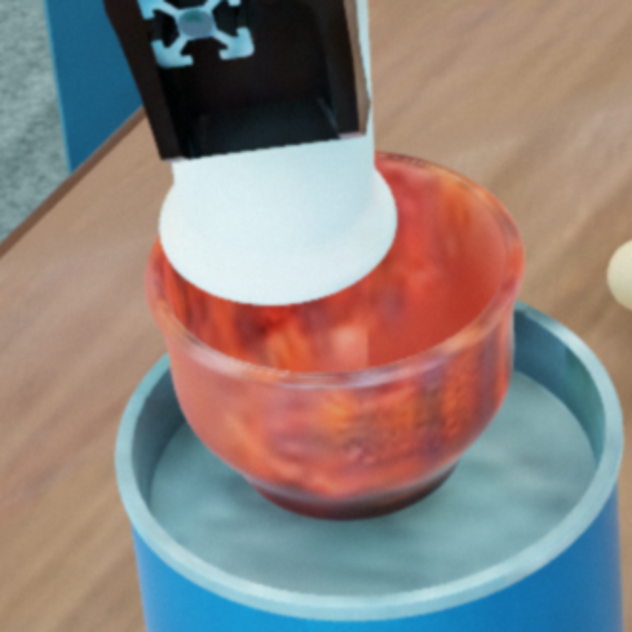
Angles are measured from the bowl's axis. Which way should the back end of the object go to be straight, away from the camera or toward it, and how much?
Away from the camera, 4 degrees.

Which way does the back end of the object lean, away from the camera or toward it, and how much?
Toward the camera, 4 degrees.

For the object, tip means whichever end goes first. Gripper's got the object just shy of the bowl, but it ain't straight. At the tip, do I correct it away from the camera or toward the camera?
Toward

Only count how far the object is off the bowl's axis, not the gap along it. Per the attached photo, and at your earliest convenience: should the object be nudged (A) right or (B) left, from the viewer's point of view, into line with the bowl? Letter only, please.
A

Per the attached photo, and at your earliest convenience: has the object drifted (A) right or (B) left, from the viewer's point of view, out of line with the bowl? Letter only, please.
B

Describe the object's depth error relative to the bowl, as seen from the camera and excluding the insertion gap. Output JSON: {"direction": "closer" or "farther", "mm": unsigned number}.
{"direction": "farther", "mm": 4.0}
